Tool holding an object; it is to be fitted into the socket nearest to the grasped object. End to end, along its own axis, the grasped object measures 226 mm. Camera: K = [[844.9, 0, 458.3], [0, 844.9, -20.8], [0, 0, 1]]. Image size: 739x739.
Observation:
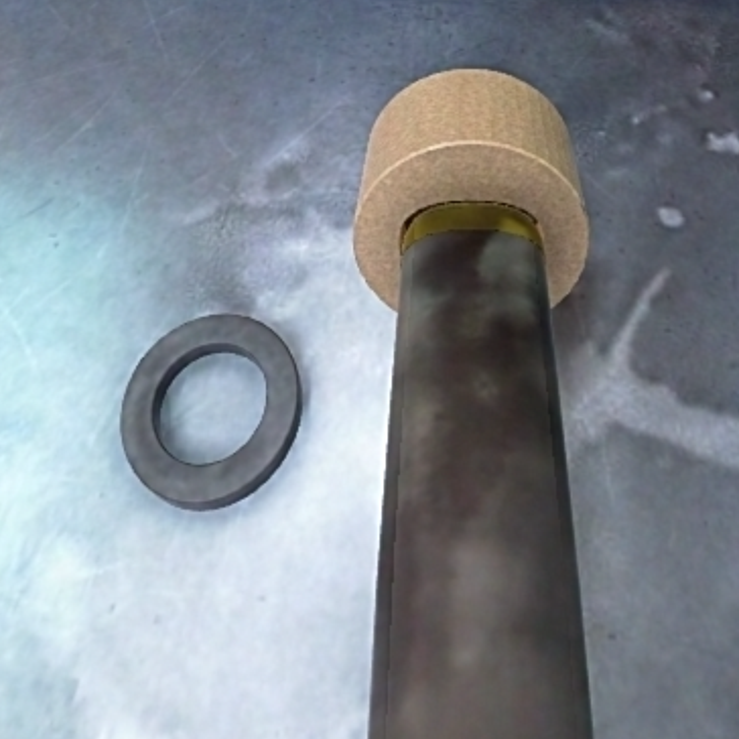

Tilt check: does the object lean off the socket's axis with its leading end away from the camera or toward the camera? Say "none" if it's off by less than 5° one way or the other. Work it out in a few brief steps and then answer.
If it were straight, the object would be seen about 39° from end-on
It's seen about 39° from end-on
Its tail end leans 39 - 39 = 0°
Answer: none
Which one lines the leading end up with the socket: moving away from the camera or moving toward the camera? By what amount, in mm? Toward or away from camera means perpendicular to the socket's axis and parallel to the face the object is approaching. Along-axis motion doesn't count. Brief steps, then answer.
Leading end at x=472, y=235, socket at x=471, y=243
Gap along the axis ≈ 0.4 mm
Pushed straight in, it lands at x=472, y=234
Its miss has a component of 9.5 px toward the camera
Scale that way ≈ 3.7 px/mm
Offset = 9.5 / 3.7 = 2.6 mm
Answer: 2.6 mm away
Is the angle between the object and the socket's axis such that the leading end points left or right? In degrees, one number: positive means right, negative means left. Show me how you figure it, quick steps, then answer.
Leading end at x=472, y=235
50 mm back along its center line: x=477, y=434
If it were straight, that would be at x=476, y=433
The difference has a component of 0.8 px right
At about 6.08 px/mm, that's 0.8 / 6.08 = 0.1 mm
Its tail end leans asin(0.1 / 50) = 0° that way
Answer: 0
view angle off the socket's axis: 39°
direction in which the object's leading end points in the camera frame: [0.00, -0.38, 0.93]
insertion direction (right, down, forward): [0.00, -0.37, 0.93]
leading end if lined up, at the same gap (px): x=471, y=245
